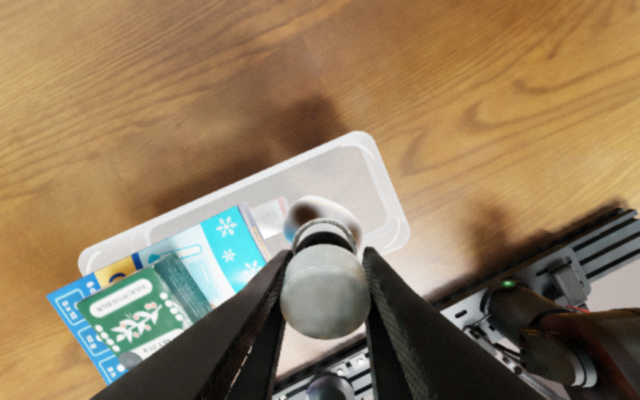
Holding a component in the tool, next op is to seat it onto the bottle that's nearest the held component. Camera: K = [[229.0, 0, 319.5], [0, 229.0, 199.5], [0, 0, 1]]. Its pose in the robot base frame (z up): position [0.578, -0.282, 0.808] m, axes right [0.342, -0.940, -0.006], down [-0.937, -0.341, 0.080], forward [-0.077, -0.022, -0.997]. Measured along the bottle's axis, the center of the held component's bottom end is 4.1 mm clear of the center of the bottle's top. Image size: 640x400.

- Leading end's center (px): [325, 279]
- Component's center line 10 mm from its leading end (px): [325, 298]
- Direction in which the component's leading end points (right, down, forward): [0.02, -0.31, 0.95]
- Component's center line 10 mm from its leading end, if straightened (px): [325, 292]
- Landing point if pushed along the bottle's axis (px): [324, 275]
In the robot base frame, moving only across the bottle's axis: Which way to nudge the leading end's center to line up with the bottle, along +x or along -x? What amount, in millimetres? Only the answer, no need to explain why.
+x, 5.1 mm
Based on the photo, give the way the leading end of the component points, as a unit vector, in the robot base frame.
[0.22, 0.06, -0.97]
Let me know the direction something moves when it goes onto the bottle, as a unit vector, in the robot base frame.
[0.00, 0.00, -1.00]
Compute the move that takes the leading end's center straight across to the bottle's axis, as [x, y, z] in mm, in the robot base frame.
[5.1, 2.2, 0.0]
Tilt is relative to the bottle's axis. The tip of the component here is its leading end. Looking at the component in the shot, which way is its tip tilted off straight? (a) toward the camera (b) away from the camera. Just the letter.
a
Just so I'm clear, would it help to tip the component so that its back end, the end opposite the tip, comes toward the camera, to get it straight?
Yes
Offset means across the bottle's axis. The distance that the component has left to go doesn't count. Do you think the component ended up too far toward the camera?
No
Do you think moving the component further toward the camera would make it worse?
No
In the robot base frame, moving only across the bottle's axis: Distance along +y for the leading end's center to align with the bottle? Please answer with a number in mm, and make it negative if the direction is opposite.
+2.2
